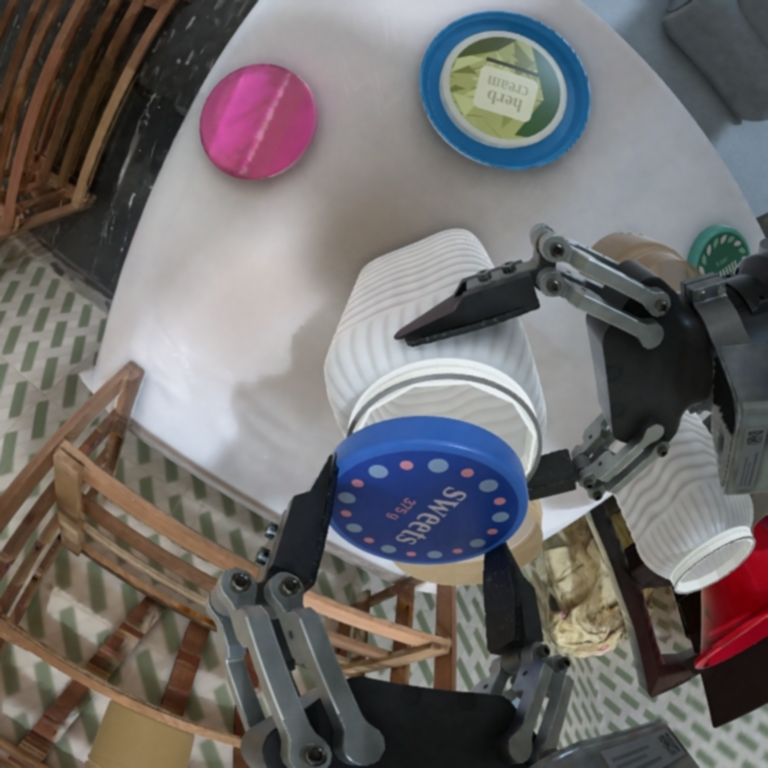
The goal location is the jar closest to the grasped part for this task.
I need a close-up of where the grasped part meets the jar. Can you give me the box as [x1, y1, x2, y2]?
[250, 210, 660, 620]
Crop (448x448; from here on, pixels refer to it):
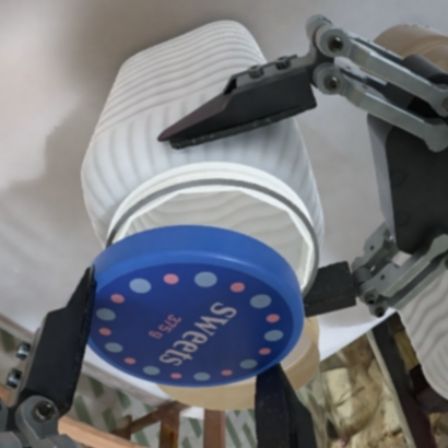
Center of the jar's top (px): [212, 273]
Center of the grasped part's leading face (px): [190, 309]
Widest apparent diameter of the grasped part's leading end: 220 px
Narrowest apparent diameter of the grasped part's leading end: 140 px
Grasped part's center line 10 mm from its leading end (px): [189, 329]
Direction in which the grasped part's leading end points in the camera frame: [0.11, -0.58, 0.81]
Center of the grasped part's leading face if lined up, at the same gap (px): [212, 287]
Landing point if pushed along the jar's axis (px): [190, 295]
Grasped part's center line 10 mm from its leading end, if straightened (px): [190, 329]

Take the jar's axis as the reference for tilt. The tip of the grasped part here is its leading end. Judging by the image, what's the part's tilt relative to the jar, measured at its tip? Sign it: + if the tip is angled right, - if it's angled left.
2°

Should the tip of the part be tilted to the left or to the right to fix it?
The tip should be tilted to the left.

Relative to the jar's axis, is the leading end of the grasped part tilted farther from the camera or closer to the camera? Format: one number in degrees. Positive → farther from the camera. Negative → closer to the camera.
-2

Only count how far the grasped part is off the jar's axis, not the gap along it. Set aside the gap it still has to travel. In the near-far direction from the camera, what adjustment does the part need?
Move it nearer the camera.

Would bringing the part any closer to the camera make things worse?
No
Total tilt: 3°
